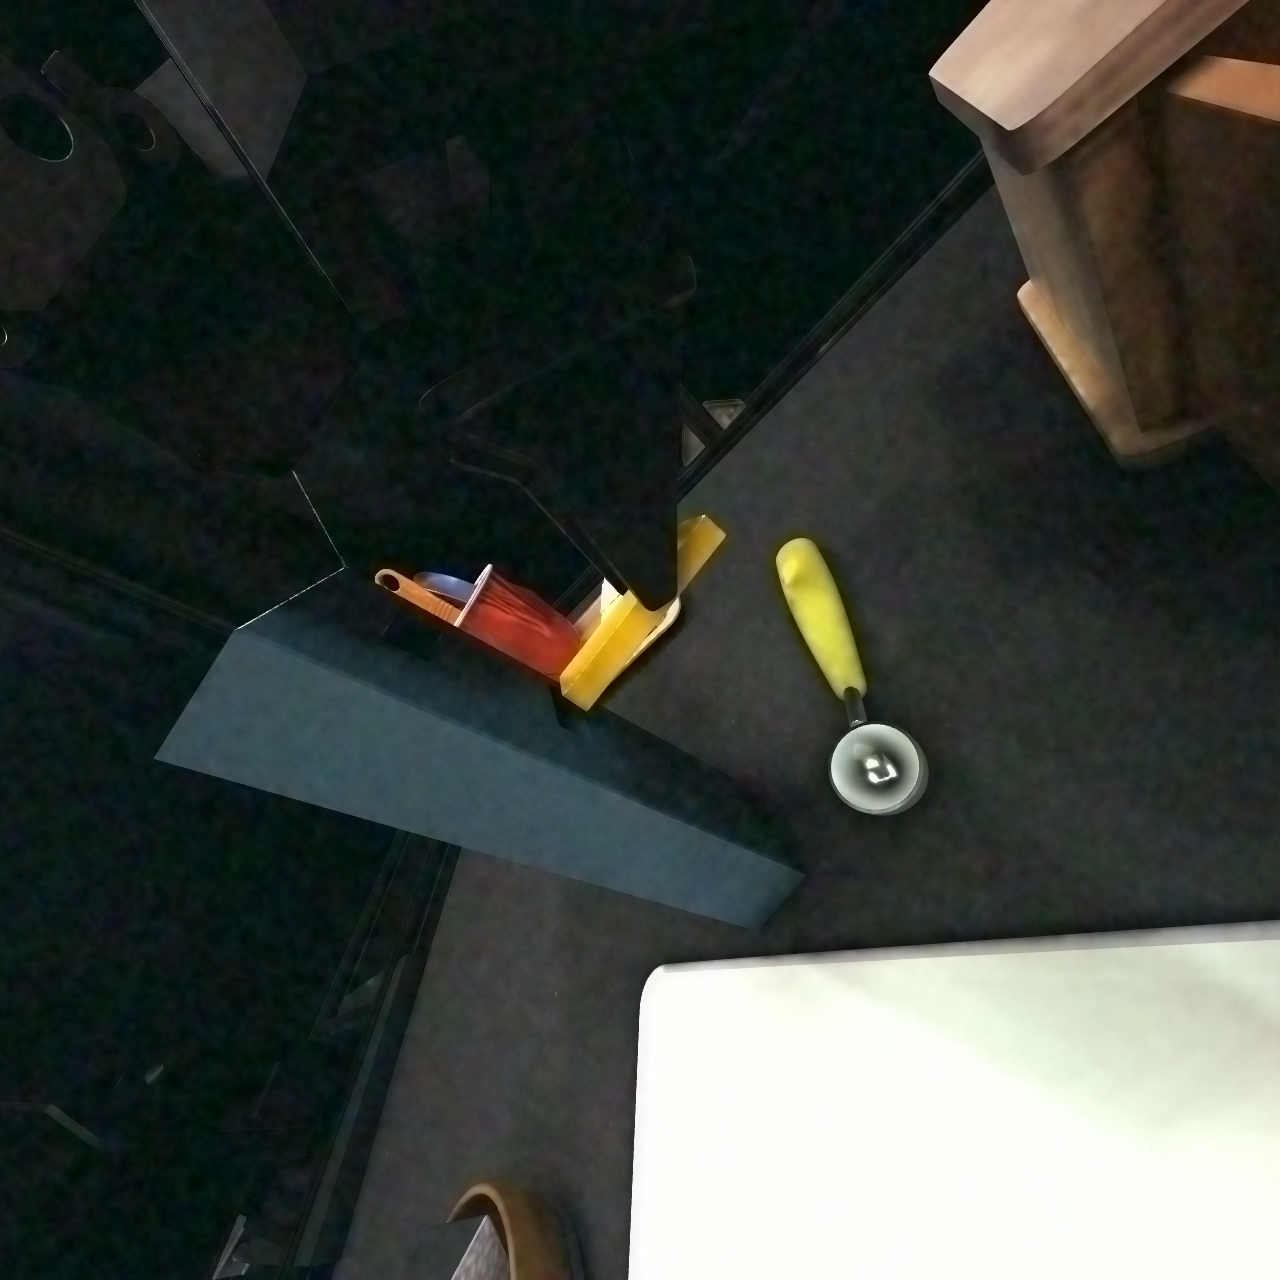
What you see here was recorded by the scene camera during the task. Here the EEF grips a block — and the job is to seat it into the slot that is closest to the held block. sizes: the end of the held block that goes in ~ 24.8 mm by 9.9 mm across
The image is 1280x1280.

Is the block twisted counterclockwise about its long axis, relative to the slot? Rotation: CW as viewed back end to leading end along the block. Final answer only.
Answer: no
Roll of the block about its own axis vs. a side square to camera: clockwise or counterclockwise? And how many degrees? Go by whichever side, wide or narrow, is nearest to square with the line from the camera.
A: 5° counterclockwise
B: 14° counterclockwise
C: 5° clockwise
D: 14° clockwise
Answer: B
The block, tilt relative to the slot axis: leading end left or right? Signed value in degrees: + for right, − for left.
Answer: -1
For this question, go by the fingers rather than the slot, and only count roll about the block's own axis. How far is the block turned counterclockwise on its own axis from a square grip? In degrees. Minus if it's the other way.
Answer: -9
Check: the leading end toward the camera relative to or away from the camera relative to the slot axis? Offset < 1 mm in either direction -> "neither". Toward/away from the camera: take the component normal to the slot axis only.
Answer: away
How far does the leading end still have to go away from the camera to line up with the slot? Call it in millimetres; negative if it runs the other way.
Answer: -11
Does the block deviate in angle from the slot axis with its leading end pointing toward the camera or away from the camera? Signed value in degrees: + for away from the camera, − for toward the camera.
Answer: -5
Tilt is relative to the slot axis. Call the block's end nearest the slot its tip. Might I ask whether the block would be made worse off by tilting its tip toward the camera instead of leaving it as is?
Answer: Yes
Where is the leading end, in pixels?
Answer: [571, 694]
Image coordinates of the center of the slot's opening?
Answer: [569, 711]
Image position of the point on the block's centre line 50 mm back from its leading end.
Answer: [658, 583]
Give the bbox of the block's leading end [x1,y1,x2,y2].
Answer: [559, 676, 585, 714]
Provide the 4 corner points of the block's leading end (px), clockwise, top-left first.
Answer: [559, 676], [579, 691], [585, 714], [561, 697]
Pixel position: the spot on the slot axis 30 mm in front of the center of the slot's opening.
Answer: [624, 638]
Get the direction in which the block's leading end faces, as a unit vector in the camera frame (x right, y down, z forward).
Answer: [-0.62, 0.79, 0.01]
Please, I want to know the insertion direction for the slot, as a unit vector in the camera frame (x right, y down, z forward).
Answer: [-0.60, 0.79, 0.10]
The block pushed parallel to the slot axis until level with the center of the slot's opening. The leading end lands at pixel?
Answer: [568, 697]
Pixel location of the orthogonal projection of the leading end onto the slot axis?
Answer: [572, 707]
